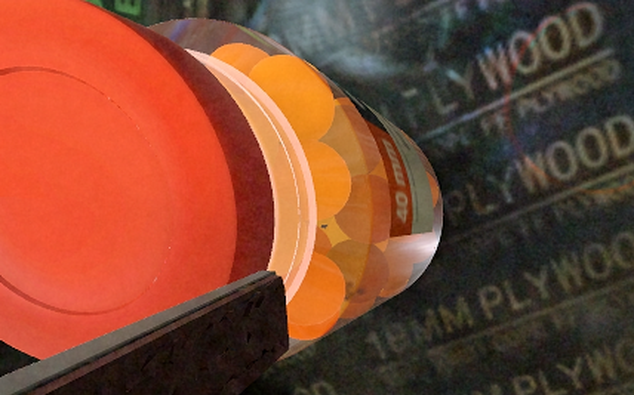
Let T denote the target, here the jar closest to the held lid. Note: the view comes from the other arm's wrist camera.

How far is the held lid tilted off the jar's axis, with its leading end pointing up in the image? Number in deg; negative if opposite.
+2.4
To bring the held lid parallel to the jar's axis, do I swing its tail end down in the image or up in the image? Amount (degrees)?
Up, 2.4 degrees
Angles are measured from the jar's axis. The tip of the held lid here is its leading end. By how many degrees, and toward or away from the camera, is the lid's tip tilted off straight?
3.7 degrees, away from the camera.
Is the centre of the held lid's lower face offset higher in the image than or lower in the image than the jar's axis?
Higher
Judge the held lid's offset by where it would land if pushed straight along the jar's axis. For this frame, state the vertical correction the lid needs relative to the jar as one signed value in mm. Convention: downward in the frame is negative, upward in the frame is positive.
-1.3 mm
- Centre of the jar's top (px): [138, 204]
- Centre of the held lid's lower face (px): [114, 199]
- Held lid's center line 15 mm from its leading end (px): [74, 199]
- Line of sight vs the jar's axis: 46.5 degrees
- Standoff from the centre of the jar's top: 7.7 mm
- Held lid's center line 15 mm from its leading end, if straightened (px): [71, 197]
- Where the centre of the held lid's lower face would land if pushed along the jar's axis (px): [134, 200]
